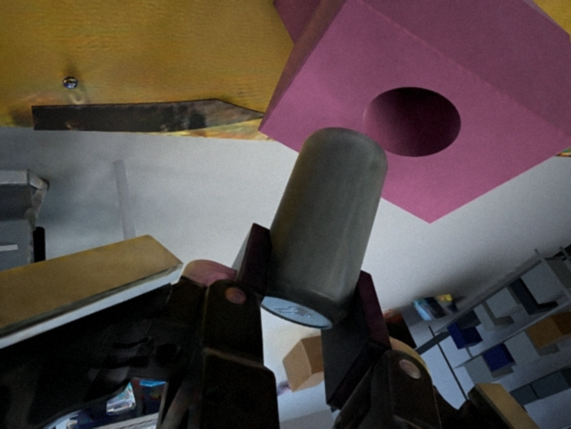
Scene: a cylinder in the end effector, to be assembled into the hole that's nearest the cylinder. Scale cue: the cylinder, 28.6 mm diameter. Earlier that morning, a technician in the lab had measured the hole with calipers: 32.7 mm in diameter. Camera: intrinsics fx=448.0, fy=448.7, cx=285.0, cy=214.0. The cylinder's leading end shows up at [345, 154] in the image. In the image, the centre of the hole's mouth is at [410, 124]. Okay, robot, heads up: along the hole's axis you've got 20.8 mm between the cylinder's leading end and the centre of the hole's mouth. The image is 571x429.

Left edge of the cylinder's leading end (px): [304, 144]
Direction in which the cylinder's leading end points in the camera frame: [0.32, -0.85, 0.42]
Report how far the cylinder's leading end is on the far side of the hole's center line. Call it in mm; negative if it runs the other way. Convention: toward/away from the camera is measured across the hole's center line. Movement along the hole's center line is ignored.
-2.3
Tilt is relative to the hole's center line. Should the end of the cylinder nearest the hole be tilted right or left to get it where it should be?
left
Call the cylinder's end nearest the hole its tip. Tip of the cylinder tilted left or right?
Right
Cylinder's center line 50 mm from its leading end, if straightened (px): [307, 294]
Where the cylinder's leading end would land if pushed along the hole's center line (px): [358, 110]
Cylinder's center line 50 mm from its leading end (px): [298, 298]
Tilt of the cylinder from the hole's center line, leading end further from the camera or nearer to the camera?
Nearer
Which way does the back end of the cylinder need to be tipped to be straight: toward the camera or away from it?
The back end needs to be tipped toward the camera.
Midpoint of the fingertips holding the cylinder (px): [301, 269]
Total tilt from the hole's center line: 6°
